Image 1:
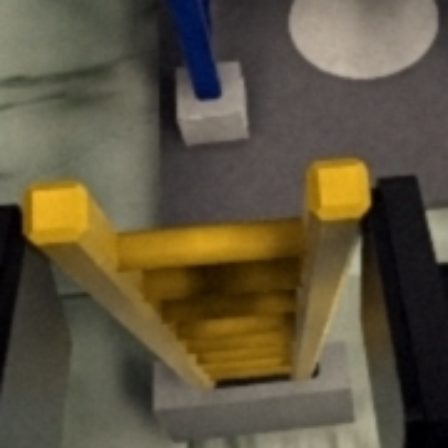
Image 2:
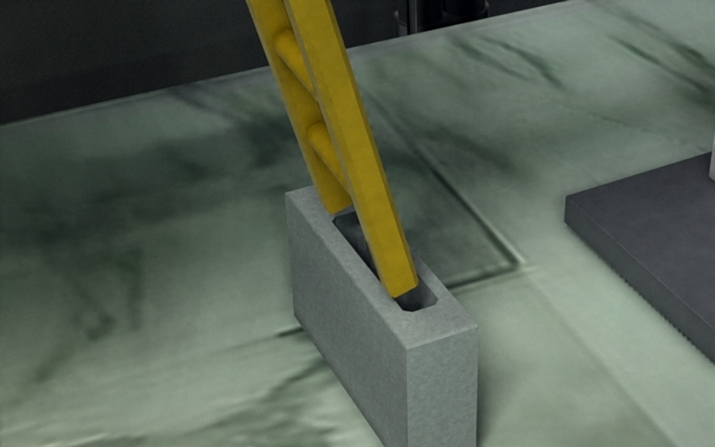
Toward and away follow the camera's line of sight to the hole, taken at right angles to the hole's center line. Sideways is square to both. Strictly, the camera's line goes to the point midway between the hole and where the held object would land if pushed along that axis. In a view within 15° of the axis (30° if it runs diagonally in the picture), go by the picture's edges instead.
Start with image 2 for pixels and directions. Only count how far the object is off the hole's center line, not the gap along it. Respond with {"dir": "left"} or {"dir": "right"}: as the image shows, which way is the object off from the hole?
{"dir": "left"}

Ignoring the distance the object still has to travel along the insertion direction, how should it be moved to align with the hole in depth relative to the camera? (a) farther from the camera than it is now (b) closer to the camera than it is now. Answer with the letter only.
b

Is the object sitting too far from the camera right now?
Yes

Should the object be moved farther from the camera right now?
No

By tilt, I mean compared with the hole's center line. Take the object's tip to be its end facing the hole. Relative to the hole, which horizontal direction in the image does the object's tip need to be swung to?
Left

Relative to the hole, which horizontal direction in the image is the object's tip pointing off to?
Right

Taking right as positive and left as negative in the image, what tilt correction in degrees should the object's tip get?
-12°

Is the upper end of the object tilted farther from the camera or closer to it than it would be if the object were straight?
closer

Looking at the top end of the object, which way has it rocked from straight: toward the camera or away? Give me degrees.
Toward the camera, 10°

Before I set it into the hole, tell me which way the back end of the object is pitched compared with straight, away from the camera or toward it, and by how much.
Toward the camera by 10°
